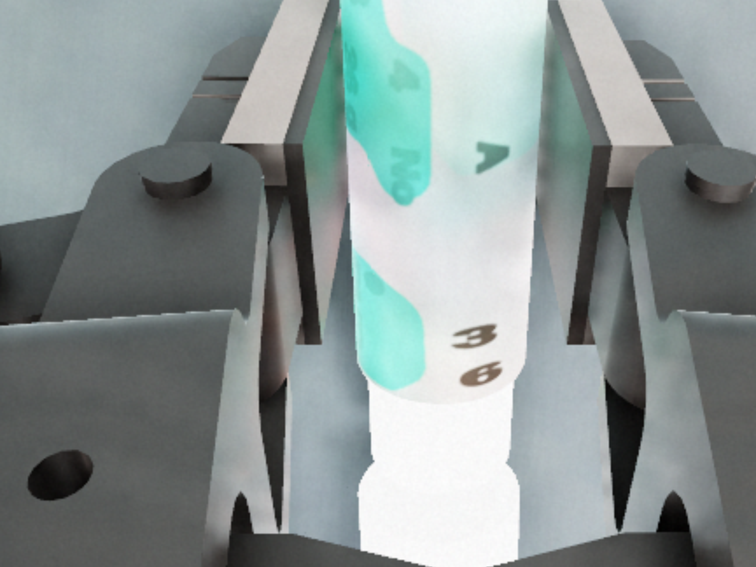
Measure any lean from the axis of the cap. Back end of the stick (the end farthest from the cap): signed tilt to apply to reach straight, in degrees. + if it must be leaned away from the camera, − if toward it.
7°
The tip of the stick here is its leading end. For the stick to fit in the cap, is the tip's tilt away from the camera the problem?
Yes
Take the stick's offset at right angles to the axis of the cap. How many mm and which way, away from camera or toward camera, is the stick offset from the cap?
2 mm away from the camera.
